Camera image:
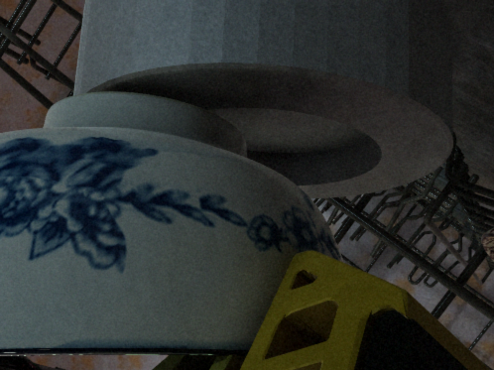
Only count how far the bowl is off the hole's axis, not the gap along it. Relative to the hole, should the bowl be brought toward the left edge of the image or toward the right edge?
It should be brought toward the right edge.
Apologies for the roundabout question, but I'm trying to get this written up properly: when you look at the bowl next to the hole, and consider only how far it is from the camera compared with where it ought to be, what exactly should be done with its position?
Move it farther from the camera
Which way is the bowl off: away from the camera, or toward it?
toward
